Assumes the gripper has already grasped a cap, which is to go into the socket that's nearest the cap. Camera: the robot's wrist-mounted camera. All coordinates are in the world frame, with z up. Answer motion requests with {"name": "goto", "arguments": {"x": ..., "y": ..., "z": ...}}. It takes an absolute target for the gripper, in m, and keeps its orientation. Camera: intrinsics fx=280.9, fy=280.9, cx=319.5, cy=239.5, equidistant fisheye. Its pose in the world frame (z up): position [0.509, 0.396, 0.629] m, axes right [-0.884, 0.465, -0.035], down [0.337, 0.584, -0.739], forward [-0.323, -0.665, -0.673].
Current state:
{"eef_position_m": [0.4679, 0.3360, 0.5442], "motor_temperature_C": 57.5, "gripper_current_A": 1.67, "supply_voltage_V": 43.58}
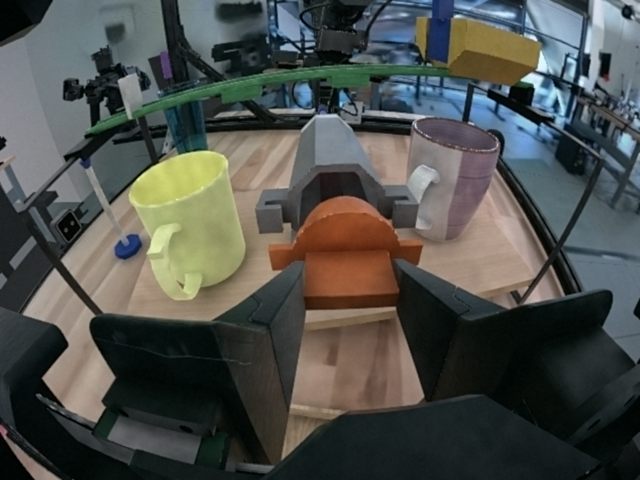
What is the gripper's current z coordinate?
0.5442 m
